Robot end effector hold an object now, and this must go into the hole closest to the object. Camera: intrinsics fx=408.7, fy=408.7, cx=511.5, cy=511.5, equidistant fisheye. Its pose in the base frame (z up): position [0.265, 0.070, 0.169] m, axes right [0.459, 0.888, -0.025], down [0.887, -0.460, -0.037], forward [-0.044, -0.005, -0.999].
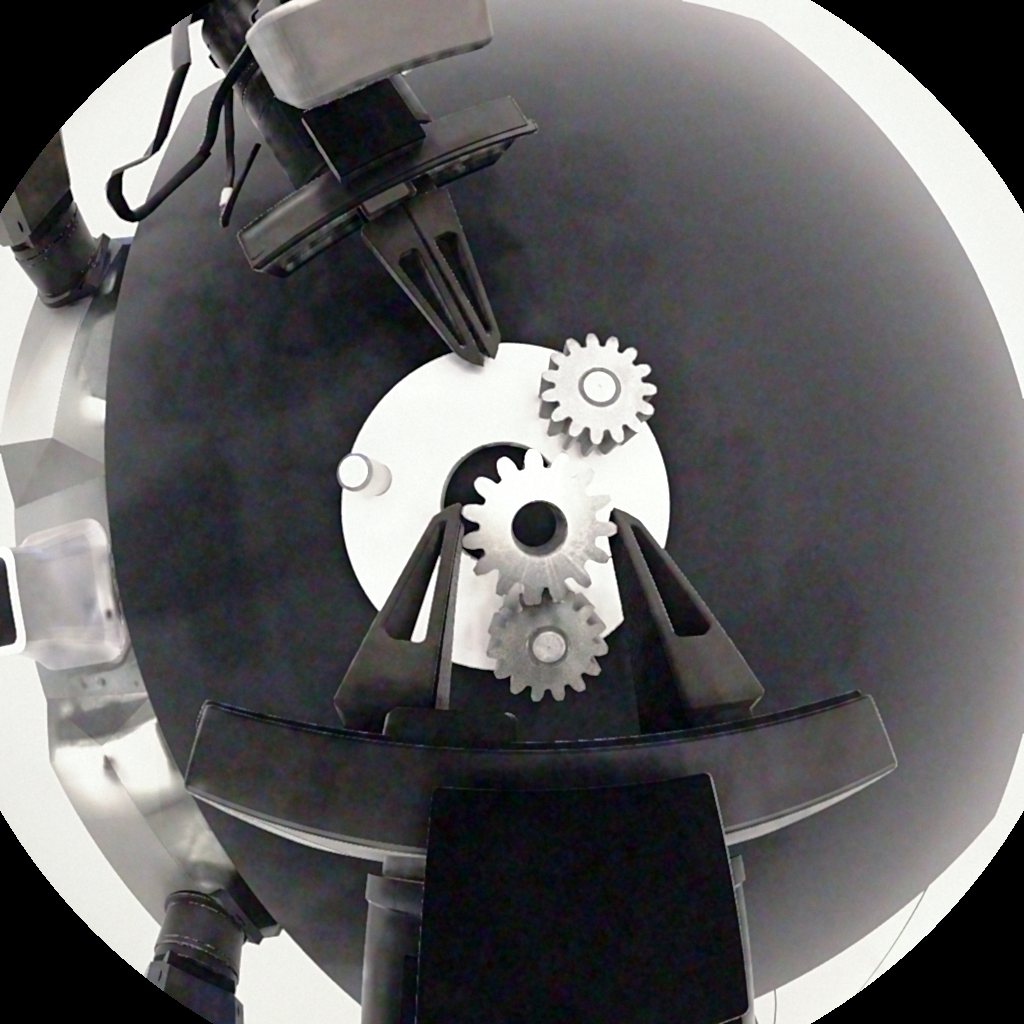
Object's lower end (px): (533, 524)
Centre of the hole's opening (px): (502, 503)
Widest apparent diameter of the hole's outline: 126 px
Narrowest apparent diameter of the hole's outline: 124 px
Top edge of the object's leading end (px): (533, 460)
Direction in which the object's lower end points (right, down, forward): [-0.01, -0.01, 1.00]
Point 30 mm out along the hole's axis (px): (498, 498)
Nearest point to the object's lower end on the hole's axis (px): (498, 498)
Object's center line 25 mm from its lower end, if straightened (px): (536, 523)
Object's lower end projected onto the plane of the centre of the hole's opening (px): (531, 524)
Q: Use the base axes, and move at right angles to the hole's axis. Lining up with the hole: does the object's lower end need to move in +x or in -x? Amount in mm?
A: -x, 13 mm
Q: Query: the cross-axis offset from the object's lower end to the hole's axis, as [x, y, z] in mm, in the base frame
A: [-12.8, -6.4, 0.0]
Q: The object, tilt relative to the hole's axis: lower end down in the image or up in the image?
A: Up
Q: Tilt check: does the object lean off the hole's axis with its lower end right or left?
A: Left
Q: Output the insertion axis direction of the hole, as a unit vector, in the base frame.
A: [0.00, 0.00, -1.00]
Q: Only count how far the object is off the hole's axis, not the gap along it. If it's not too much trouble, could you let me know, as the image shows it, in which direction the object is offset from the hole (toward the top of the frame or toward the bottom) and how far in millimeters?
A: Toward the bottom of the frame, 8 mm
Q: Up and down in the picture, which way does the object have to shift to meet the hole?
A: Up
